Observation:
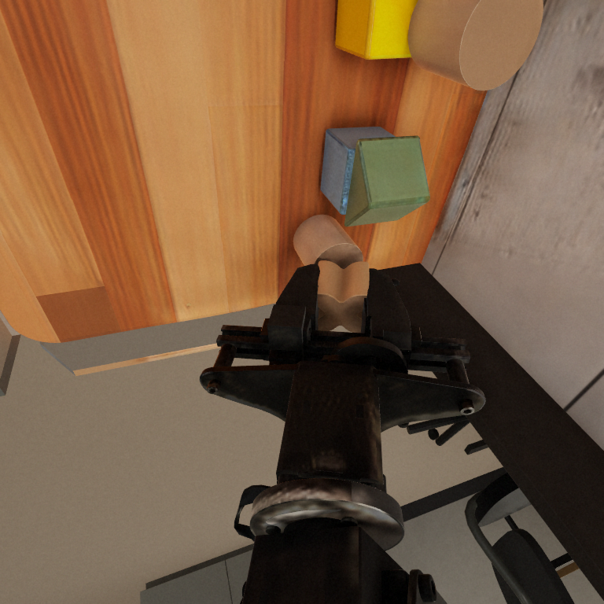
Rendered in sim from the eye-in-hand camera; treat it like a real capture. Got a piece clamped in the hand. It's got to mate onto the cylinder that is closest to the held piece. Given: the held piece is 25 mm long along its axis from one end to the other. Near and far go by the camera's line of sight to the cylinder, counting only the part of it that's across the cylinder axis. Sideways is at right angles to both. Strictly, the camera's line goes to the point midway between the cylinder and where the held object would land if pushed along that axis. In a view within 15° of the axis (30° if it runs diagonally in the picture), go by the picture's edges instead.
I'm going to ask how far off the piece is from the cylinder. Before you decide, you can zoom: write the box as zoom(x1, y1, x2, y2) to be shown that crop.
zoom(270, 220, 390, 340)
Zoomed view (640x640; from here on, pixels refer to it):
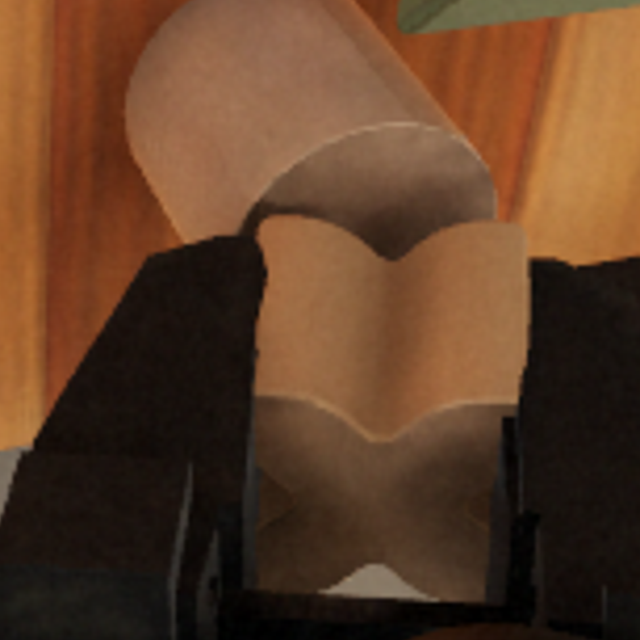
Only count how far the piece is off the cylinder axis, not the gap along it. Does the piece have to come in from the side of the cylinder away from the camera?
Yes
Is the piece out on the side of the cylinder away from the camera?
Yes
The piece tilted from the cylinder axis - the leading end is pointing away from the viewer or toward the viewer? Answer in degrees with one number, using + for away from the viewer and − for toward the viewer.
14
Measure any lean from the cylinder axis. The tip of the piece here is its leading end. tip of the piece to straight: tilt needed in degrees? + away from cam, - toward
-14°
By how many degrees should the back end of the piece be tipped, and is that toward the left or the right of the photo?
22°, toward the right.
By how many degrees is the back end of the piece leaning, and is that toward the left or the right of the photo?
22°, toward the left.
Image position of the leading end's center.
(389, 322)
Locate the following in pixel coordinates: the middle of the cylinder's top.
(362, 253)
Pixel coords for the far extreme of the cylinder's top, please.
(420, 338)
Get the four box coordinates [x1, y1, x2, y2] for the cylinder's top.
[222, 122, 498, 369]
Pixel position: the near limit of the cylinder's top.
(298, 158)
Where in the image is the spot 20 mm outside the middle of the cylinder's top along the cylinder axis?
(451, 382)
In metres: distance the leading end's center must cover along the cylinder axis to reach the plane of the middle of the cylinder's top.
0.0077 m
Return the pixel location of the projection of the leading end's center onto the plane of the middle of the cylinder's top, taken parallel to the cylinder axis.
(357, 275)
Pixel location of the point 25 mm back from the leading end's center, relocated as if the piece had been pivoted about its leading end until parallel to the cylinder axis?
(508, 497)
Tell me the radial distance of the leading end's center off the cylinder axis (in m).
0.0026 m
